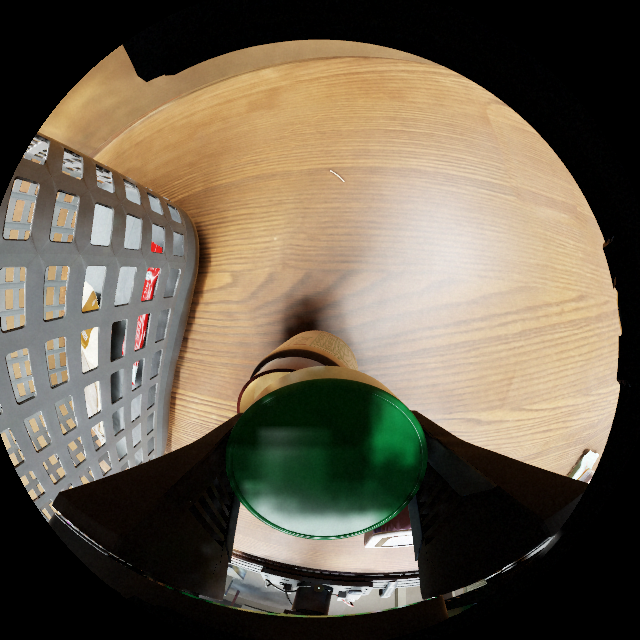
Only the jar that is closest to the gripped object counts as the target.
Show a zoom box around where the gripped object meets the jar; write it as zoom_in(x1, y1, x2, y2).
zoom_in(160, 260, 530, 630)
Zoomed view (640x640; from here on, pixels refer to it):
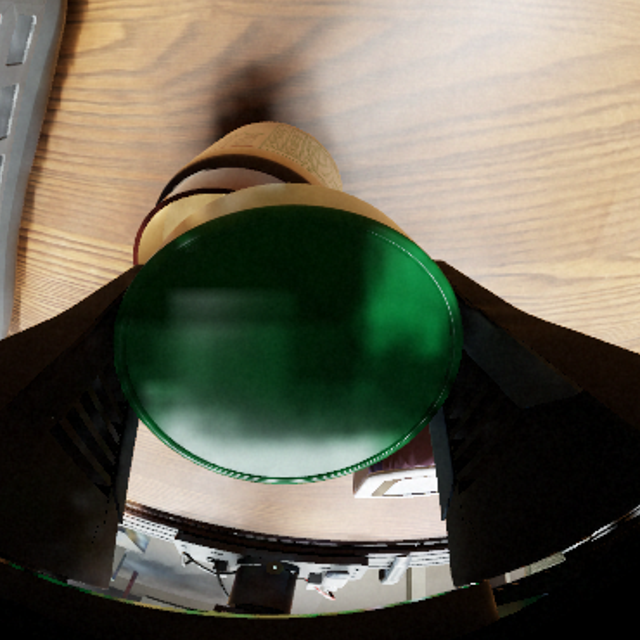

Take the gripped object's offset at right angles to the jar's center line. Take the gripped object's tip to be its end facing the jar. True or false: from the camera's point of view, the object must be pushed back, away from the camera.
True

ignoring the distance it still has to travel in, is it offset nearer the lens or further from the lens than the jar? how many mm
nearer the lens, 10.8 mm

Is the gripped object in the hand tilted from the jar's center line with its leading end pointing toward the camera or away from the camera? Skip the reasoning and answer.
Away

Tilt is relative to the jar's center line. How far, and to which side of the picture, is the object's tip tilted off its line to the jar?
6° to the left
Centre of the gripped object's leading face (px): (287, 326)
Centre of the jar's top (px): (225, 282)
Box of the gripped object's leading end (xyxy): [141, 183, 430, 429]
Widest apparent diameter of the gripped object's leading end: 289 px
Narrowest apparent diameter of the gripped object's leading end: 245 px
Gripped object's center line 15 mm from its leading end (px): (289, 362)
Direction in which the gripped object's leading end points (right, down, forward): [-0.01, 0.04, 1.00]
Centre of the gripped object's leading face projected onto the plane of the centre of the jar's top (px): (298, 275)
